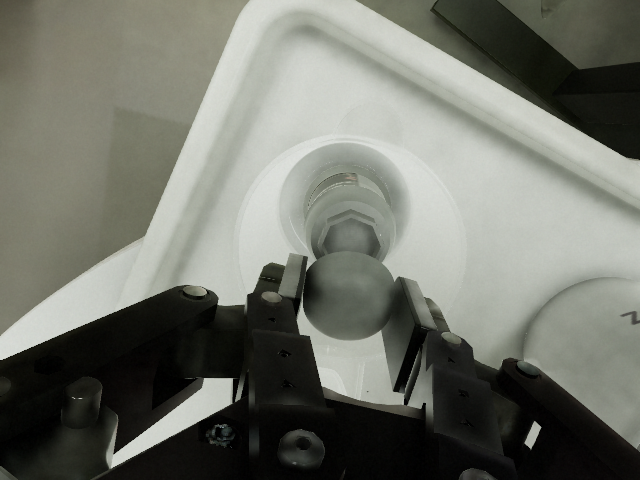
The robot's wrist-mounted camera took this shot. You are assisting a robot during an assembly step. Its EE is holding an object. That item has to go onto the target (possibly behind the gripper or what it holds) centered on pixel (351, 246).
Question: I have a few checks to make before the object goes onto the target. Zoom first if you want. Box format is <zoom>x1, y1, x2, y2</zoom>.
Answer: <zoom>260, 160, 460, 360</zoom>
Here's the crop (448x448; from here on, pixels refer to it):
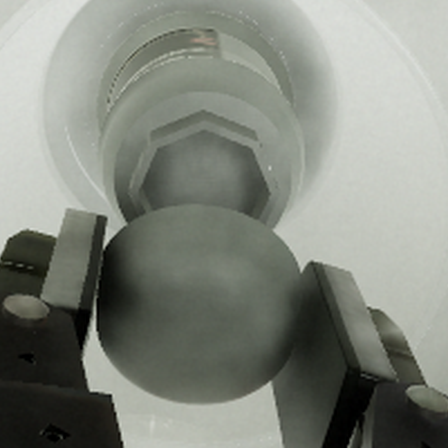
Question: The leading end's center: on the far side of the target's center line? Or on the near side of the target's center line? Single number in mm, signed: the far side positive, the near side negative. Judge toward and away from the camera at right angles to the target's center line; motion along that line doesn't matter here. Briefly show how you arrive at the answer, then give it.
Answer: Leading end at (198, 288), target at (203, 194)
Gap along the axis ≈ 21.7 mm
Pushed straight on, it lands at (194, 241)
Its miss has a component of 45.9 px to the far side
Scale that way ≈ 5.66 px/mm
Offset = 45.9 / 5.66 = 8.1 mm
Answer: 8.1
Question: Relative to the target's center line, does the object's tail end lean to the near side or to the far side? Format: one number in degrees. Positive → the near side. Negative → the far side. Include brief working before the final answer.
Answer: If it were straight, the object would be seen about 22° from end-on
It's seen about 40° from end-on
Its tail end leans 40 - 22 = 18° to the far side, so its leading end points to the near side
Answer: -18
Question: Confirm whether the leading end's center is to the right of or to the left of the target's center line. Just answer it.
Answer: left
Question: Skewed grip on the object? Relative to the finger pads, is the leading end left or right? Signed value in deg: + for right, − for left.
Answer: 0
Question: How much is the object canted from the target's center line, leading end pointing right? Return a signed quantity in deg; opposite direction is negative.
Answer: 6
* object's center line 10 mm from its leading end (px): (194, 334)
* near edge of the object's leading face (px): (186, 204)
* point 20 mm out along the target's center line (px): (208, 232)
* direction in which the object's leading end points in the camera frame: [0.10, -0.57, 0.82]
